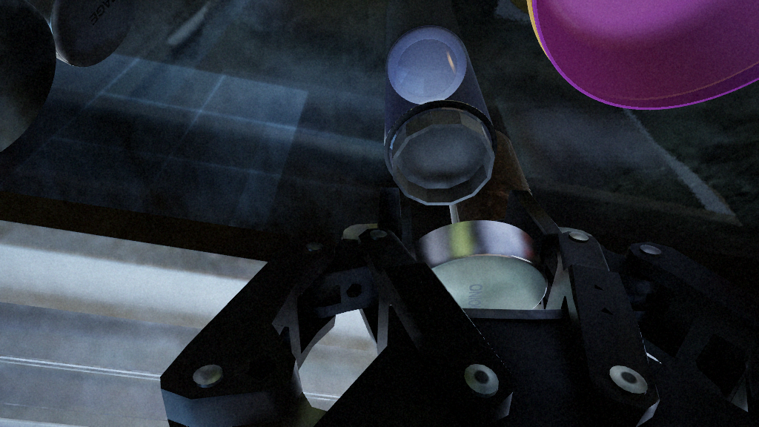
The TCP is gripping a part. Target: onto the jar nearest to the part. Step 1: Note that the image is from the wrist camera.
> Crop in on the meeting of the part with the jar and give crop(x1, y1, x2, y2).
crop(360, 140, 620, 400)
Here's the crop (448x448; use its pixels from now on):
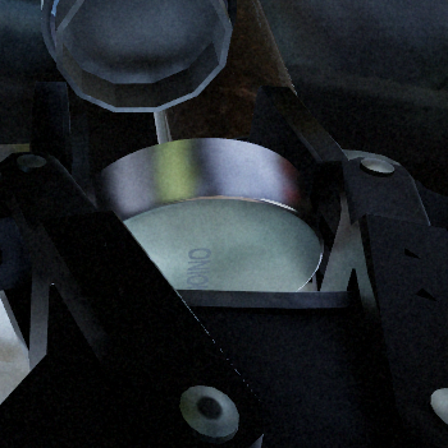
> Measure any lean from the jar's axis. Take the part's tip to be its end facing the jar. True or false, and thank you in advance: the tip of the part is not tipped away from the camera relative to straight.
True
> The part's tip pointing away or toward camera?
toward
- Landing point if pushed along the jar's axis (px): (166, 96)
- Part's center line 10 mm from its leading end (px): (195, 258)
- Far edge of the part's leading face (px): (196, 271)
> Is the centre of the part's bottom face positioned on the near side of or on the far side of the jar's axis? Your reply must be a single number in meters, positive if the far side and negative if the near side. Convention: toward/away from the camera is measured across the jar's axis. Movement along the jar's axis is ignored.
0.0146
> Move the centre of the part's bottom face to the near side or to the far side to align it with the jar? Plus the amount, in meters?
Near side, 0.0146 m
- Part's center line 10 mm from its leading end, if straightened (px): (195, 255)
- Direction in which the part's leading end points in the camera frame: [0.00, -0.74, 0.68]
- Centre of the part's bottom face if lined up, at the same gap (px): (159, 163)
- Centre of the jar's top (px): (142, 48)
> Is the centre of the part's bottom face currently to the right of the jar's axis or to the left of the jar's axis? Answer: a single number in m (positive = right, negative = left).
0.0035
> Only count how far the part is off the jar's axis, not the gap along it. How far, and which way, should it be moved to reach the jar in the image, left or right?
3.5 mm left
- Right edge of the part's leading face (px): (306, 196)
